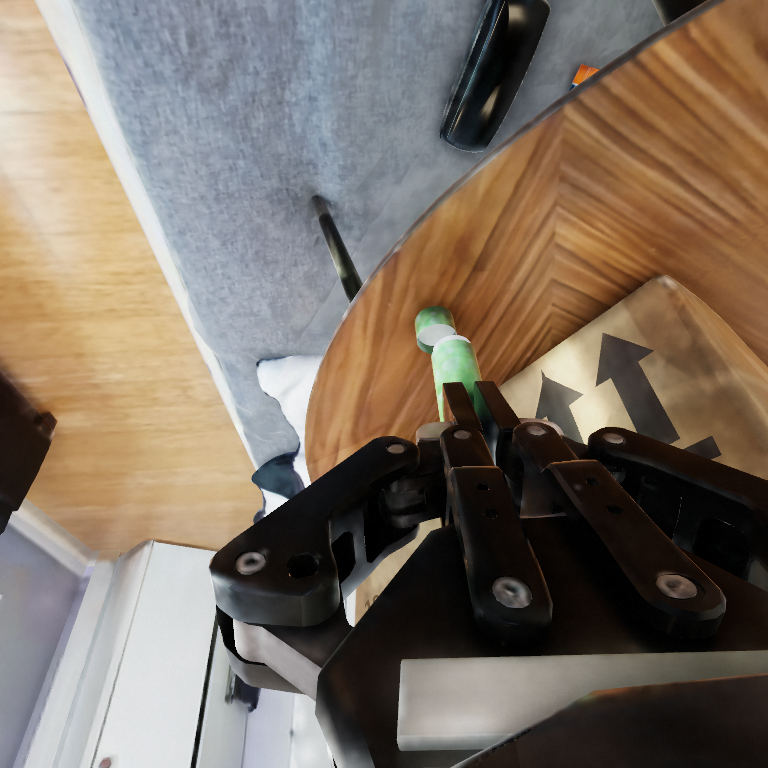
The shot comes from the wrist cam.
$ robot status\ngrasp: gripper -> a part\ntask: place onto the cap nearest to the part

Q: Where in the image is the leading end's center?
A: (451, 347)
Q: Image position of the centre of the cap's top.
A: (436, 332)
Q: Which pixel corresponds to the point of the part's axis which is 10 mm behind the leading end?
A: (455, 364)
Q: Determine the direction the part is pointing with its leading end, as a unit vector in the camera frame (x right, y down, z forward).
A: [-0.04, -0.74, 0.67]
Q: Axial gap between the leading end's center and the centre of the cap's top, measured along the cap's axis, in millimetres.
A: 18.3 mm
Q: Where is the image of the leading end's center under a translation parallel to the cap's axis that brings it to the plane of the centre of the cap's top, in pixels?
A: (445, 319)
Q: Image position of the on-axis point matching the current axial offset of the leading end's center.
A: (441, 360)
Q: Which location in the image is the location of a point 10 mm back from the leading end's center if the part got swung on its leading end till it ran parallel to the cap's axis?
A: (455, 364)
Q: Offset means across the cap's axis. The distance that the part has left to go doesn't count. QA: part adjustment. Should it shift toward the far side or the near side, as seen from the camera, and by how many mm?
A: Far side, 6.4 mm
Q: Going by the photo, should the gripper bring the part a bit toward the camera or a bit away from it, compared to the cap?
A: A bit away from the camera, 6.4 mm.
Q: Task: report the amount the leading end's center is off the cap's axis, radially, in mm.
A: 8.4
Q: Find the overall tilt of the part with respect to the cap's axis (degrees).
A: 0.7
